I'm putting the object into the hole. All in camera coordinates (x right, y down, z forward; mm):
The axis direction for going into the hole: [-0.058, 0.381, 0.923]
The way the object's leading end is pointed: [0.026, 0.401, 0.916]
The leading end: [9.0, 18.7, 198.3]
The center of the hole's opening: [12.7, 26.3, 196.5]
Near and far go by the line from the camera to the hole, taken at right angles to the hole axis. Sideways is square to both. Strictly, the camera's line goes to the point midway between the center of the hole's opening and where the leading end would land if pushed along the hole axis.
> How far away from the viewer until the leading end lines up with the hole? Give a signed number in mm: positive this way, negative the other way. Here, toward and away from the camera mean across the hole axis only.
-5.7

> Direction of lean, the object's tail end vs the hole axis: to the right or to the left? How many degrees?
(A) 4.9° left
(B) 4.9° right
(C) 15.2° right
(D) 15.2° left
A

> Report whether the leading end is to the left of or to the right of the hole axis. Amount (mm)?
left, 6.3 mm
